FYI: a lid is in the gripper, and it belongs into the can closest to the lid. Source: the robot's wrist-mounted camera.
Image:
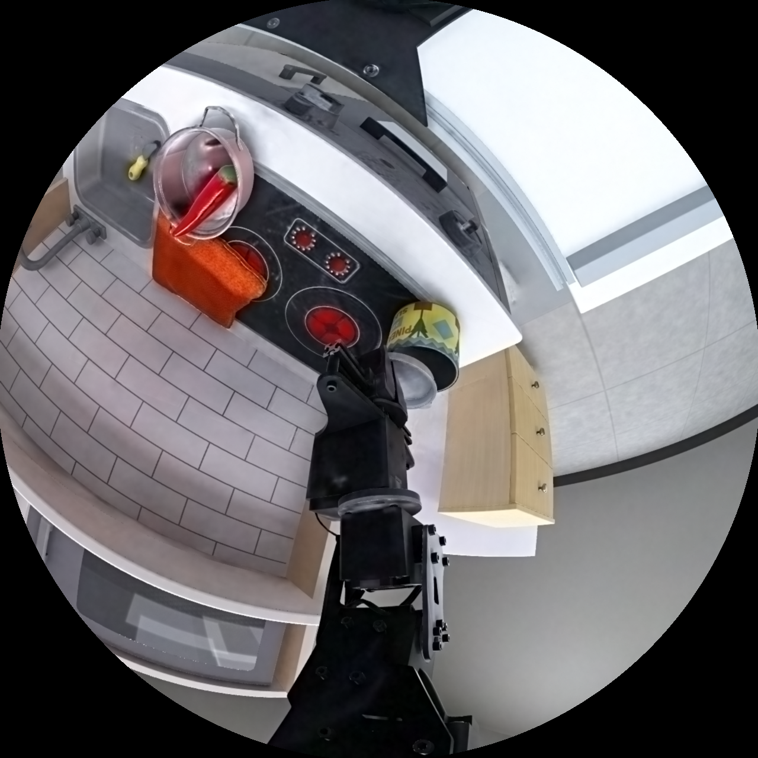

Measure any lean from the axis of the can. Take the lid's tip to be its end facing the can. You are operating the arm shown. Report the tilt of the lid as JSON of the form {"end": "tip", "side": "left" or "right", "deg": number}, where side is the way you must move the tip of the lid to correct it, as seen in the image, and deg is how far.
{"end": "tip", "side": "left", "deg": 3}
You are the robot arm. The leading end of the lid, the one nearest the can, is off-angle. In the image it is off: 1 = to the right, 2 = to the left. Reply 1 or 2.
1
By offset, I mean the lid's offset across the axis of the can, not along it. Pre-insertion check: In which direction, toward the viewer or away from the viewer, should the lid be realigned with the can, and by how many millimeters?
Toward the viewer, 5.1 mm
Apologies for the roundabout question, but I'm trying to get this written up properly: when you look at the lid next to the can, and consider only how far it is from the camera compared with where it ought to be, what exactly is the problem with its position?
It's too far from the camera
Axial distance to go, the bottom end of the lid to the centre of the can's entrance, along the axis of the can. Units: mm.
5.9 mm
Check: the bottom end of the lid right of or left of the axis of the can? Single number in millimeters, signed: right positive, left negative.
-15.7
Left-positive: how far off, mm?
15.7 mm
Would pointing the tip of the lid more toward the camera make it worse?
No
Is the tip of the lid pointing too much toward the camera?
No
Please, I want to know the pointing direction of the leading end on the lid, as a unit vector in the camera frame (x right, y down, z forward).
[0.27, -0.77, 0.58]
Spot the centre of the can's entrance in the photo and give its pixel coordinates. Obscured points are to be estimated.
[419, 371]
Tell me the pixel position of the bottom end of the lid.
[398, 377]
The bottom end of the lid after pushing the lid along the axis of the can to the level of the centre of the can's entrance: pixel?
[400, 371]
